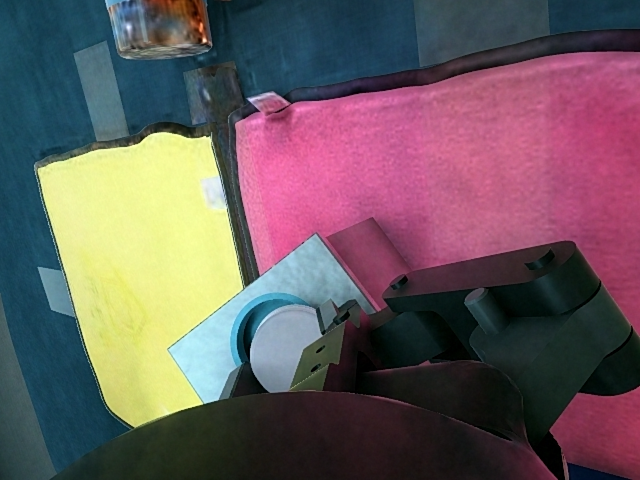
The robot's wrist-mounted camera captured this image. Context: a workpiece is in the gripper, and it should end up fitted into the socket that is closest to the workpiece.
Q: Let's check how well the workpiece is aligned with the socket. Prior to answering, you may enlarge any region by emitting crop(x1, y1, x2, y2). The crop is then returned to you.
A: crop(180, 220, 400, 440)
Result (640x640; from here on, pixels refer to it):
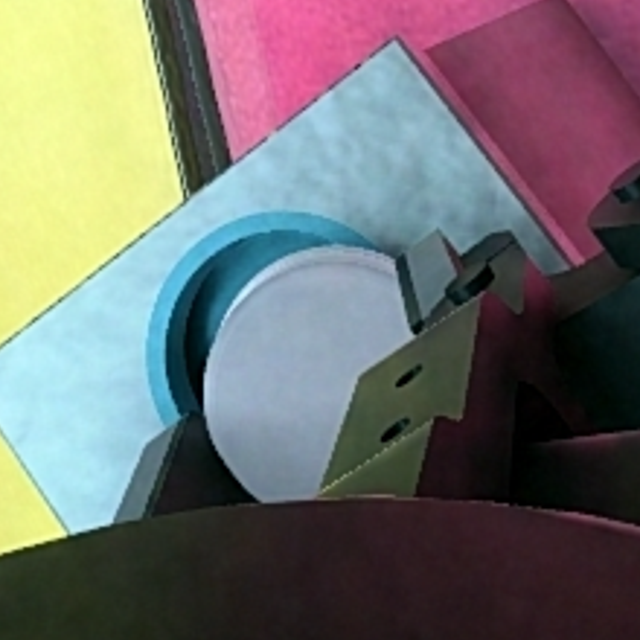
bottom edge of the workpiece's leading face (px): x=336, y=490
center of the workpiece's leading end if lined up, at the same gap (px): x=273, y=359
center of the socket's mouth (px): x=283, y=354

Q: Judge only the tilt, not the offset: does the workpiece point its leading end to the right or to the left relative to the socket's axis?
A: left

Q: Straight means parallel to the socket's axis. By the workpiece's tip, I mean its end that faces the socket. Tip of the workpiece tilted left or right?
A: Left
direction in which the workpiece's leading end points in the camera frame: [-0.03, 0.00, 1.00]
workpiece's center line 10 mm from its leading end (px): x=335, y=385
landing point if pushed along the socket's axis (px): x=344, y=362
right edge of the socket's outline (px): x=405, y=356

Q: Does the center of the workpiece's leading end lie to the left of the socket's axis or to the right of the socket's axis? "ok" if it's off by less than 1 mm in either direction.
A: right

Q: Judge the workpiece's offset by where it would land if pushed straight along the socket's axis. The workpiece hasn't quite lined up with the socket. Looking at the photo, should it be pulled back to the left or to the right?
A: It should be pulled back to the left.
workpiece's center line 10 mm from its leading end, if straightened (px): x=320, y=378
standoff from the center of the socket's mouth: 5.8 mm
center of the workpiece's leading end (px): x=336, y=368
